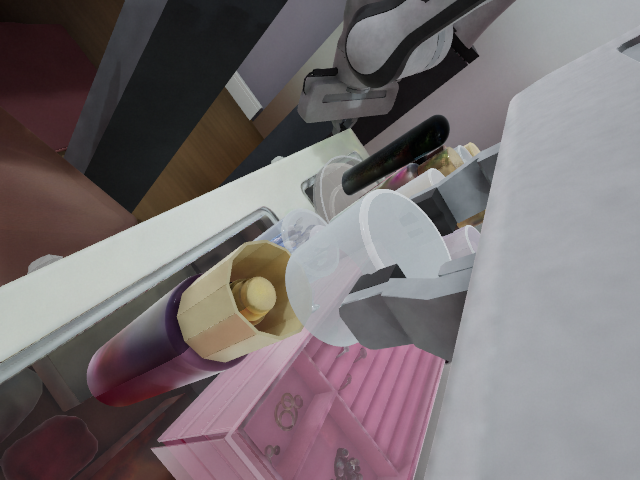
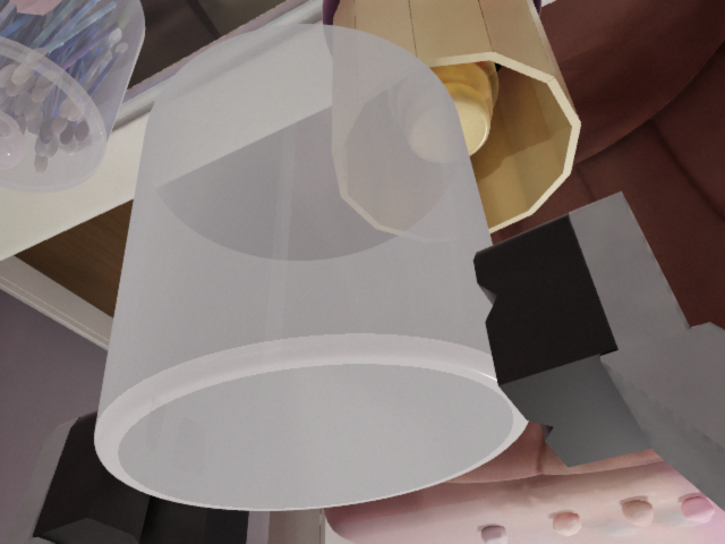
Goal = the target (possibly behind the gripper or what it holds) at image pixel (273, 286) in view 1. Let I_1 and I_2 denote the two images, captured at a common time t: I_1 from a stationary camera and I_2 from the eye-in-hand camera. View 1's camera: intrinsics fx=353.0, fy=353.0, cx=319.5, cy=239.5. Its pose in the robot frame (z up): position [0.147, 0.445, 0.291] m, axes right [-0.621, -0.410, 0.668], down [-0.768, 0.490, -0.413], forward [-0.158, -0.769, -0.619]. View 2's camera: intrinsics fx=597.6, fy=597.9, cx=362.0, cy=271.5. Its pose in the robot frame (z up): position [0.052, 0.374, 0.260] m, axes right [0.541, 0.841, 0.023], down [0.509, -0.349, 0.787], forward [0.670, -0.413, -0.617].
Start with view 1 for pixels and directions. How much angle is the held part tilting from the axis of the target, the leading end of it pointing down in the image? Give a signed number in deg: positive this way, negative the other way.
3
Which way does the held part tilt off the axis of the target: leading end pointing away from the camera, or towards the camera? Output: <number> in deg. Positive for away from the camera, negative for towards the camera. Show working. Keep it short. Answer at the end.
If it were straight, the held part would be seen about 50° from end-on
It's seen about 46° from end-on
Its tail end leans 50 - 46 = 4° towards the camera, so its leading end points away from the camera
Answer: 4
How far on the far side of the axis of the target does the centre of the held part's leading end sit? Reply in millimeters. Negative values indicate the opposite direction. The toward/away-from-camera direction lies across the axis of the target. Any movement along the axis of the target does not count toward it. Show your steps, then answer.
View 1: leading end at [332, 290], target at [273, 286]
View 2: leading end at [308, 165], target at [453, 163]
Let g be the gap along the axis, d the offset away from view 1's camera, and s the offset downward in view 1
s ≈ 12.9 mm
In view 1 it looks 21.6 mm out along the axis: 0.66 g + 0.75 d - 0.05 s = 21.6
In view 2 it looks -22.3 mm across the axis (right is positive): -1.0 d + 0.01 s = -22.3
Solving: g = 8.2 mm, d = 22.4 mm
Answer: 22.4
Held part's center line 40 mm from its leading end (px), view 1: [399, 252]
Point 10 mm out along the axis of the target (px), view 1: [288, 278]
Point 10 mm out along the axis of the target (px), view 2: [461, 203]
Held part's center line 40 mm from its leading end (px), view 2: [324, 403]
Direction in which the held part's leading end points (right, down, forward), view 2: [-0.10, -0.81, 0.58]
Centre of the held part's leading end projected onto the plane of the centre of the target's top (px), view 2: [309, 132]
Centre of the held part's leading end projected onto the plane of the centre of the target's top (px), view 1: [319, 296]
